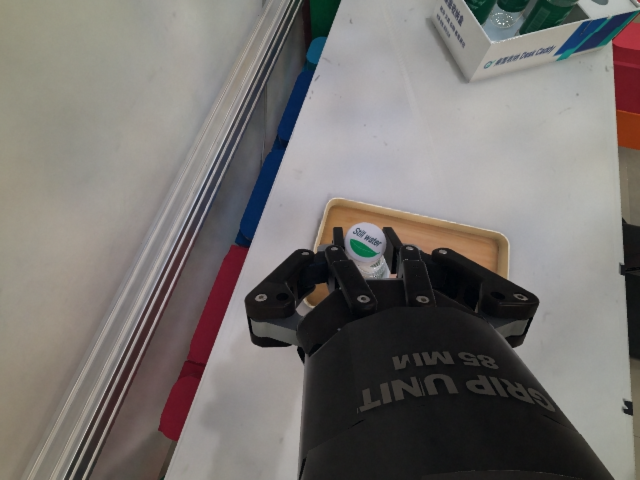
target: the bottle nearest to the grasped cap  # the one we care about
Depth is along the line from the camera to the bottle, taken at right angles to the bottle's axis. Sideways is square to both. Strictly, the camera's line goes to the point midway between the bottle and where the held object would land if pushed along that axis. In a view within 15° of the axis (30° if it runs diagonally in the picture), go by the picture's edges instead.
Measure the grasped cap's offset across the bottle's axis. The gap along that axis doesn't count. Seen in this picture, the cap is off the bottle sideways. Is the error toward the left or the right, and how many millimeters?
Toward the left, 10 mm
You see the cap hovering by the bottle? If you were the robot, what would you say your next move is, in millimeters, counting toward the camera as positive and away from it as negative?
-7 mm
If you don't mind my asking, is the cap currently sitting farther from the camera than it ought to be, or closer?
closer
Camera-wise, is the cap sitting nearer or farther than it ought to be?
nearer
